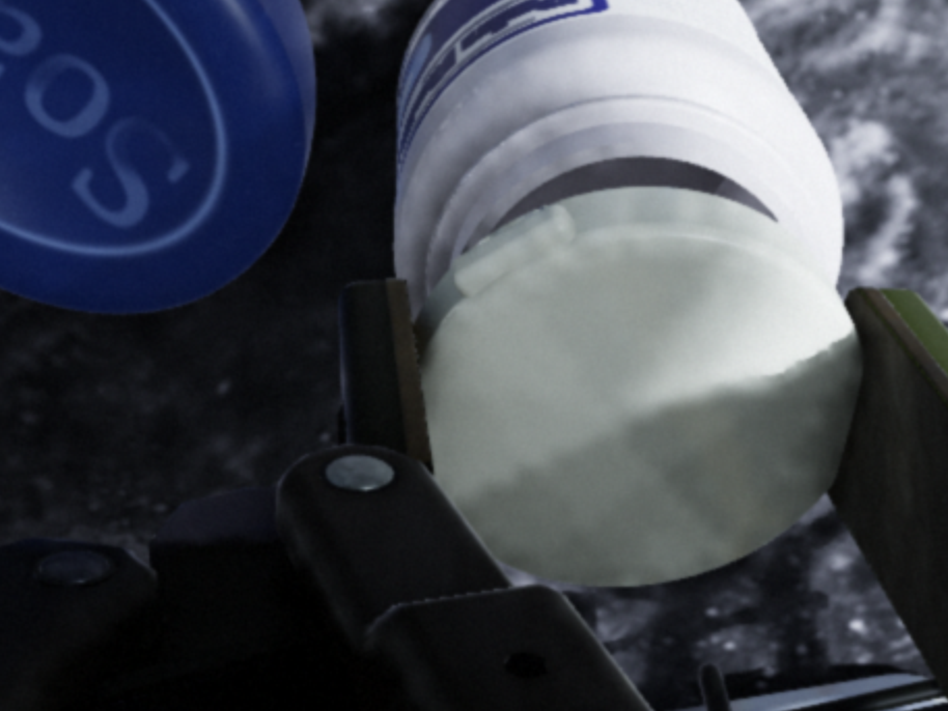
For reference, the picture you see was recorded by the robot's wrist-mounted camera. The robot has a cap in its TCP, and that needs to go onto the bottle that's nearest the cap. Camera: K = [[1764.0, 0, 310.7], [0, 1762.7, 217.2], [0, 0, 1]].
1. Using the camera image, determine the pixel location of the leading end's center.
(623, 373)
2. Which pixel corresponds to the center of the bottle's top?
(632, 313)
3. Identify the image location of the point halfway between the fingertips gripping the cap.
(620, 374)
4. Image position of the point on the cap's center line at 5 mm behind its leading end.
(631, 405)
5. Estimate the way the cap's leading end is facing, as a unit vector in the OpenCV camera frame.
[-0.01, -0.54, 0.84]
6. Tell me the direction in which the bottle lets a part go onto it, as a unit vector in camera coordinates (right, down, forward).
[0.05, -0.40, 0.91]
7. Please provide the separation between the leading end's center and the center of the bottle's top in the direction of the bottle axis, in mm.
7.3 mm
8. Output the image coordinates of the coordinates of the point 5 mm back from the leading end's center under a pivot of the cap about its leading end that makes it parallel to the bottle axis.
(629, 398)
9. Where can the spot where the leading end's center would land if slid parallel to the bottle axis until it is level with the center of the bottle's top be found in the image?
(614, 338)
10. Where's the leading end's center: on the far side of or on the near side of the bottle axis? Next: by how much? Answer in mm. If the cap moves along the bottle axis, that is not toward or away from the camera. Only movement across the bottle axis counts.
far side, 2.3 mm
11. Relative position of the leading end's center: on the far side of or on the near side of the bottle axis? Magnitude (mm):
far side, 2.3 mm
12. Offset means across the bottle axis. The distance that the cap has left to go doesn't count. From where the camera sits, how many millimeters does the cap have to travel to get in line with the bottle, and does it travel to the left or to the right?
2.4 mm, to the right
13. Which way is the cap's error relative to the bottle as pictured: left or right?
Left
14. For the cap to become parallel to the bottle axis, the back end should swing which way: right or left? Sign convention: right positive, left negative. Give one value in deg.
-1
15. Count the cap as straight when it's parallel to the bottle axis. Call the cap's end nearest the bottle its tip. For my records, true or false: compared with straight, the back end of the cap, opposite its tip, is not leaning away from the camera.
False
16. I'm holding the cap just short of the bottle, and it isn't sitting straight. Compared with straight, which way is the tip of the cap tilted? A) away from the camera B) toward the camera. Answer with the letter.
B
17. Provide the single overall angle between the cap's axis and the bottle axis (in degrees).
9 deg
